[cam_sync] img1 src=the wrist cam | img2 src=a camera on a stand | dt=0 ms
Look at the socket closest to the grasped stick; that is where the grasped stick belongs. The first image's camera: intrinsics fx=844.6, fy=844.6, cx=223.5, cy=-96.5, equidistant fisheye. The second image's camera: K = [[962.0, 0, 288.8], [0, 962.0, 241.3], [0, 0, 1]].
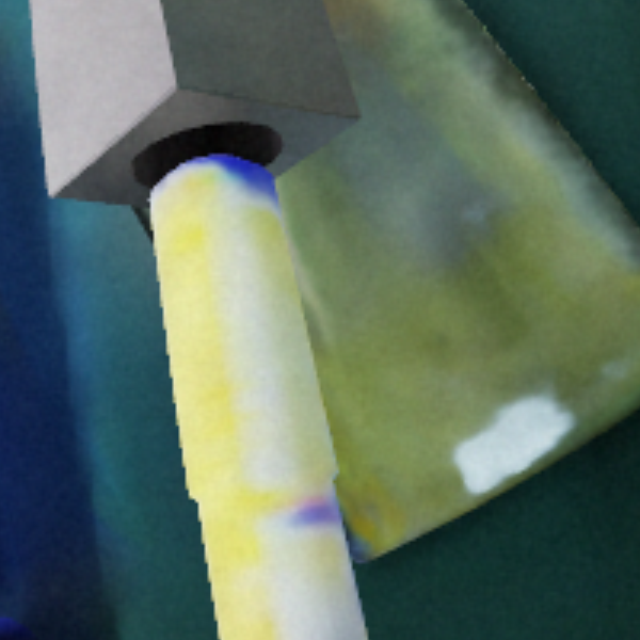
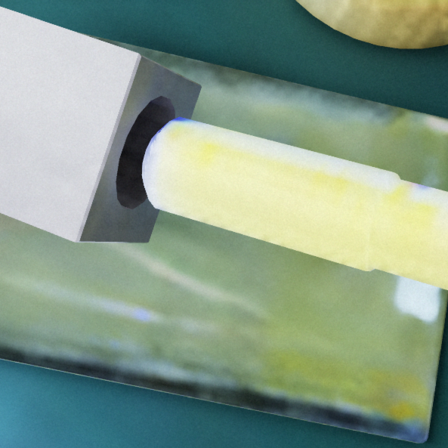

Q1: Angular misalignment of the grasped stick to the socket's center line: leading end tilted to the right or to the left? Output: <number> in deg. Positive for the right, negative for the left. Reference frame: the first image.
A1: 2.3

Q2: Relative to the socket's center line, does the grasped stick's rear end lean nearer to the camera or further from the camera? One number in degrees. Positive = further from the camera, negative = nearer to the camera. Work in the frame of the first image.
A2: -7.6

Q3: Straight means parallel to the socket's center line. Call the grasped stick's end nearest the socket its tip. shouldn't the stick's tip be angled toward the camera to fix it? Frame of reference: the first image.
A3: yes

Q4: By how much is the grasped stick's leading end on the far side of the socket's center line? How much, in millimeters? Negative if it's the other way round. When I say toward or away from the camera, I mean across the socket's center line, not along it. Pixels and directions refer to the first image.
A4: 0.5

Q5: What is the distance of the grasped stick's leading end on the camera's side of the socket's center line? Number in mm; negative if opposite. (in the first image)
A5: -0.5
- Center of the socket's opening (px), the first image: [207, 159]
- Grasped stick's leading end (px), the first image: [210, 178]
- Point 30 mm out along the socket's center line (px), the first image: [244, 325]
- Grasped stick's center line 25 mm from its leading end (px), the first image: [233, 312]
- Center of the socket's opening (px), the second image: [147, 153]
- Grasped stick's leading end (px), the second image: [160, 160]
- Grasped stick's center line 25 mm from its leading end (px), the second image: [259, 188]
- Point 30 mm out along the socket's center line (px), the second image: [268, 197]
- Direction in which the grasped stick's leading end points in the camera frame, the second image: [-0.90, -0.27, 0.34]
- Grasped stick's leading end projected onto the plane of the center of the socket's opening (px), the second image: [146, 155]
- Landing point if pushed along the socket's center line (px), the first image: [206, 160]
